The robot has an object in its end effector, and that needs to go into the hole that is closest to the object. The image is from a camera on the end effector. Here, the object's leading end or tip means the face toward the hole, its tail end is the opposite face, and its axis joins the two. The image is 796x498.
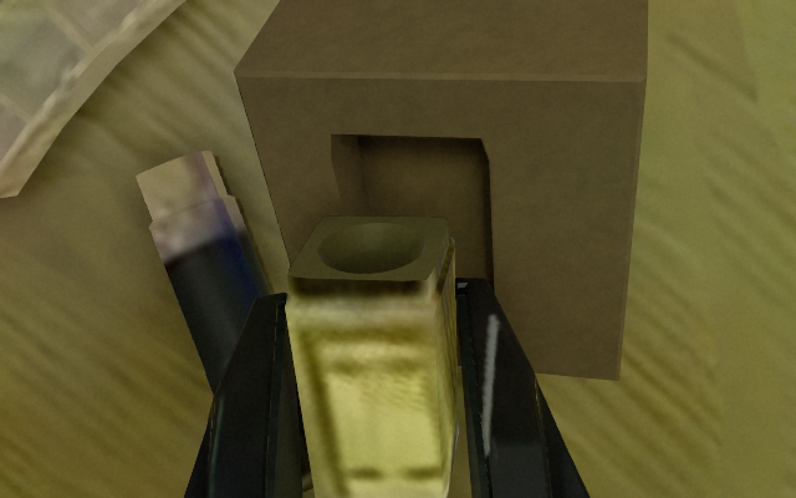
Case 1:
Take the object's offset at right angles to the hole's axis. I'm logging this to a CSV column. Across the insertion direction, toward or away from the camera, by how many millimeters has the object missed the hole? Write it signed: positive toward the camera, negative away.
-11

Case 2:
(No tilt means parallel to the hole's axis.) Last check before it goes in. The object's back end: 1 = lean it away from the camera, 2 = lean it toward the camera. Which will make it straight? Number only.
1

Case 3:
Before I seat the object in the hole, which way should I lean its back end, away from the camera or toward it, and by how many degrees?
Away from the camera, by 16 degrees.

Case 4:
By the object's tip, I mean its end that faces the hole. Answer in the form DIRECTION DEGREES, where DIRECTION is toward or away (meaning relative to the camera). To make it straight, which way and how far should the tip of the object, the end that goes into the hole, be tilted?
toward 16
